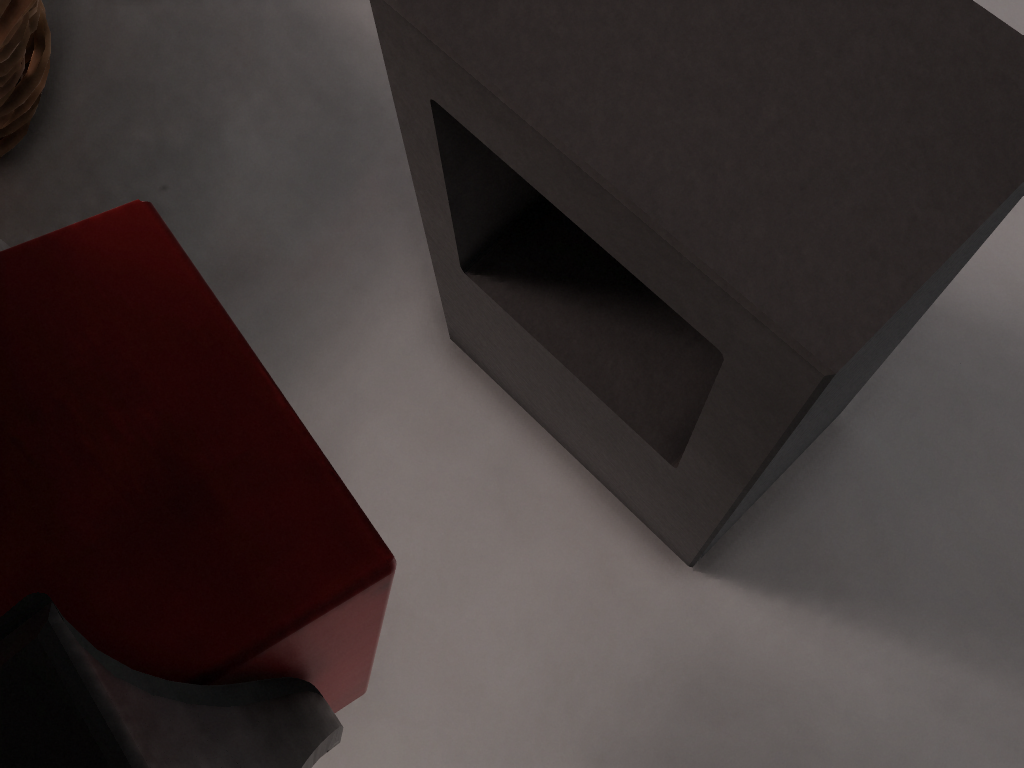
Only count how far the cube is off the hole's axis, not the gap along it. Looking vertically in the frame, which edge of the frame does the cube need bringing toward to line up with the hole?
The bottom edge
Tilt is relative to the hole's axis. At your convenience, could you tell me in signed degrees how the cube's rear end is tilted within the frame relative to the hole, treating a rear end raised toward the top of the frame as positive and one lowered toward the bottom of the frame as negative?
+13°
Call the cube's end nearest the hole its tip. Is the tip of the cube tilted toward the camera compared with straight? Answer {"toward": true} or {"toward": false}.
{"toward": false}
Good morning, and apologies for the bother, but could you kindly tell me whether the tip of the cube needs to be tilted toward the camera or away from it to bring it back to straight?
Toward
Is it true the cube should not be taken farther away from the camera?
No
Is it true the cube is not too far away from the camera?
Yes
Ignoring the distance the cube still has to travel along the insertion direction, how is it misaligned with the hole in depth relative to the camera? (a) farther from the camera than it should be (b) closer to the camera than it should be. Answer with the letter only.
b
